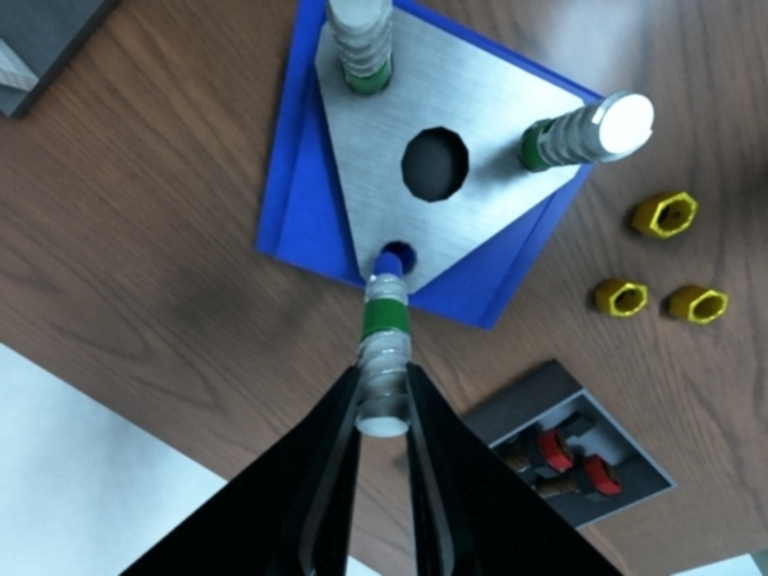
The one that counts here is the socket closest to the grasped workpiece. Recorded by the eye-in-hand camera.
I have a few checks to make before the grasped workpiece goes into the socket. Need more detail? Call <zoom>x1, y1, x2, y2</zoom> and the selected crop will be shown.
<zoom>320, 220, 440, 340</zoom>
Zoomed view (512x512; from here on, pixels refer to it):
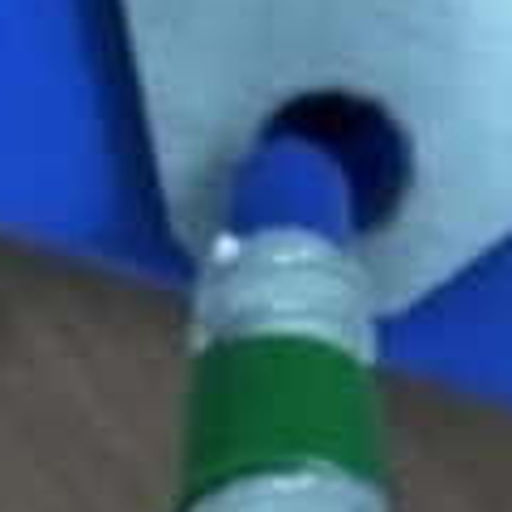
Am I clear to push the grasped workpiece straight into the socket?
No. Swing the grasped workpiece's rear end 19.3 deg nearer to the camera, pivoting on its leading end. Shift the grasped workpiece 5.8 mm to the right. Then slide it straight in.
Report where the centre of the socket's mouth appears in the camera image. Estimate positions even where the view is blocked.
(329, 169)
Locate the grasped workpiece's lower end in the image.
(287, 180)
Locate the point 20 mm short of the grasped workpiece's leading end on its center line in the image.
(284, 279)
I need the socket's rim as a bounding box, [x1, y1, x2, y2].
[248, 88, 411, 246]
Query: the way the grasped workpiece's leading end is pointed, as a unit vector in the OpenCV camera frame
[0.03, -0.66, 0.75]
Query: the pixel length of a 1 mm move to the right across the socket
7.4
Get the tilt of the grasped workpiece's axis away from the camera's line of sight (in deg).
35.6 deg
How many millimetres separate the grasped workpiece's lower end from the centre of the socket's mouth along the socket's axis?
5.7 mm
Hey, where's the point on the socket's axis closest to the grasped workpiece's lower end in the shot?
(331, 181)
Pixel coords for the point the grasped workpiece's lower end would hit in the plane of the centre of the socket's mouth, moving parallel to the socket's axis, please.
(287, 168)
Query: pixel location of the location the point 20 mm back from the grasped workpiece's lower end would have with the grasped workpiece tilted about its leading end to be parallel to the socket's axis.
(286, 229)
